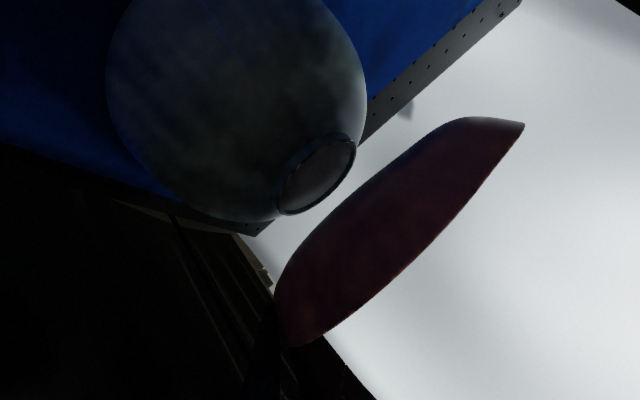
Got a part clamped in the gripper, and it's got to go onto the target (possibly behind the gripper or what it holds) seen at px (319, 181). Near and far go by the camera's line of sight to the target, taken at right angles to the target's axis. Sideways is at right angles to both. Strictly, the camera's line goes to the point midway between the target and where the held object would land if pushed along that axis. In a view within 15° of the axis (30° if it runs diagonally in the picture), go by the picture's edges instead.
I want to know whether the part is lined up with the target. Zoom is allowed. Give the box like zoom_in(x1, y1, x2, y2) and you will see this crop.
zoom_in(210, 90, 470, 350)
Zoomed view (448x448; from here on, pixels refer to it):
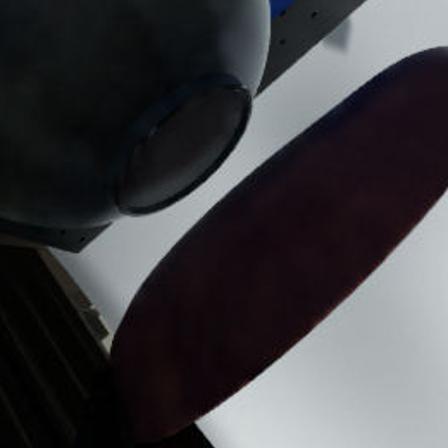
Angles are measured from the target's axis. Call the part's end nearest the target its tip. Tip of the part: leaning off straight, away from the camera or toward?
Toward
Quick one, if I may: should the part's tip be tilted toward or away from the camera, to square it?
Away
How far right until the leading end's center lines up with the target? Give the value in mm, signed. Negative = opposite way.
-3.3
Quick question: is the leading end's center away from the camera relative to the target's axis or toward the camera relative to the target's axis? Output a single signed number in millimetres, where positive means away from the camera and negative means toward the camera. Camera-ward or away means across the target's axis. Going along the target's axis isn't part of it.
4.4
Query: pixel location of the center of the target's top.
x=188, y=157
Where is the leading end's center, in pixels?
x=246, y=203
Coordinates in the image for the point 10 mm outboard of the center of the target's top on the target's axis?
x=207, y=178
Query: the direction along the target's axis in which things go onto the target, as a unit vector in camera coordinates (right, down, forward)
[-0.62, -0.69, 0.36]
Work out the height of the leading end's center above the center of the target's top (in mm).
23.4
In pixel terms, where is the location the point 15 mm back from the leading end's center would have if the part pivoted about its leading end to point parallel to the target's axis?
x=279, y=238
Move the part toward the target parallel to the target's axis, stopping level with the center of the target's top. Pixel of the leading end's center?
x=199, y=154
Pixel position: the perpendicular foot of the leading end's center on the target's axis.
x=236, y=208
